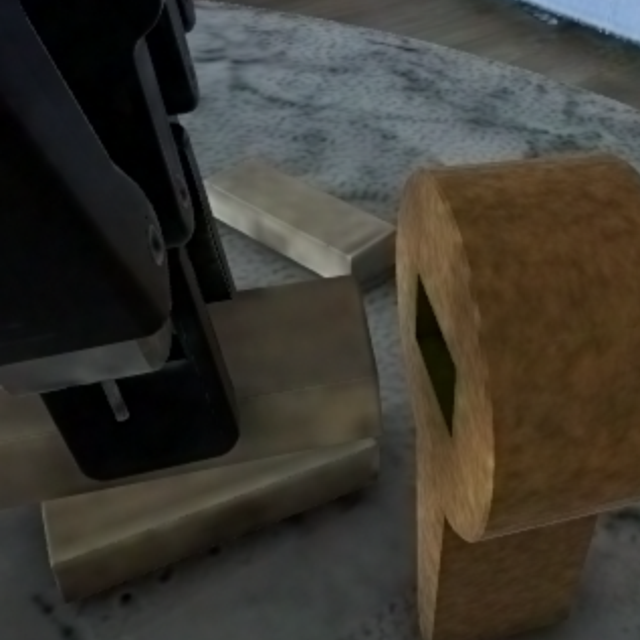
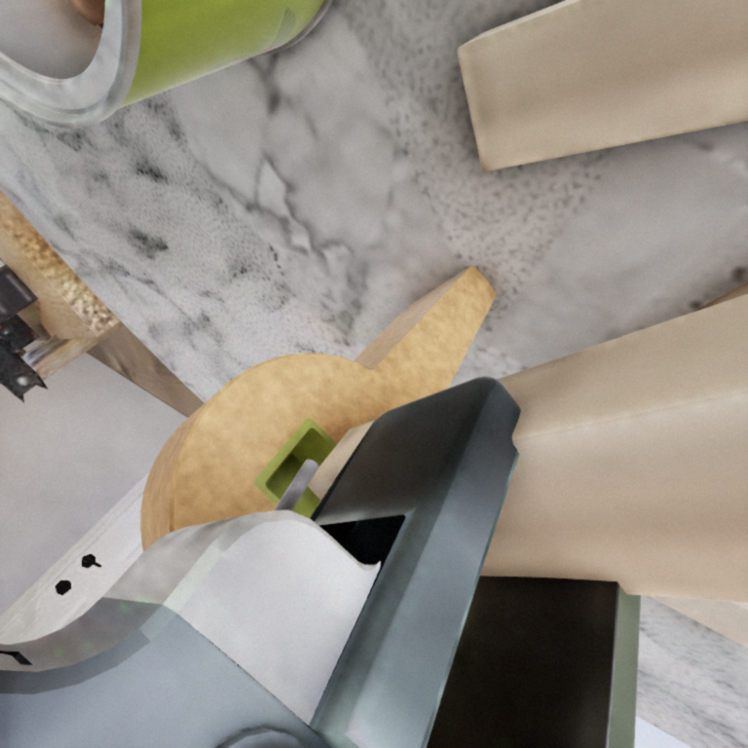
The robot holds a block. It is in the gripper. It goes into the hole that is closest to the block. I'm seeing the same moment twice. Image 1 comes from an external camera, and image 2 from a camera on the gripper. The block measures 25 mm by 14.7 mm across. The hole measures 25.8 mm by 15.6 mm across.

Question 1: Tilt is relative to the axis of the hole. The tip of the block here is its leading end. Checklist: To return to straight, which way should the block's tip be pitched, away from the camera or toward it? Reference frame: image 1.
The tip should be pitched 5° away from the camera.
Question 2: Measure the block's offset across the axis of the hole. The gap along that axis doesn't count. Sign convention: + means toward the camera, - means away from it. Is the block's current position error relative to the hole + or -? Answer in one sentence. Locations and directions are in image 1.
The error is -.
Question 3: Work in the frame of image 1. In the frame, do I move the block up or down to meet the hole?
down
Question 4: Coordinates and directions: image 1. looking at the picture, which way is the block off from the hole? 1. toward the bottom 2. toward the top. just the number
2
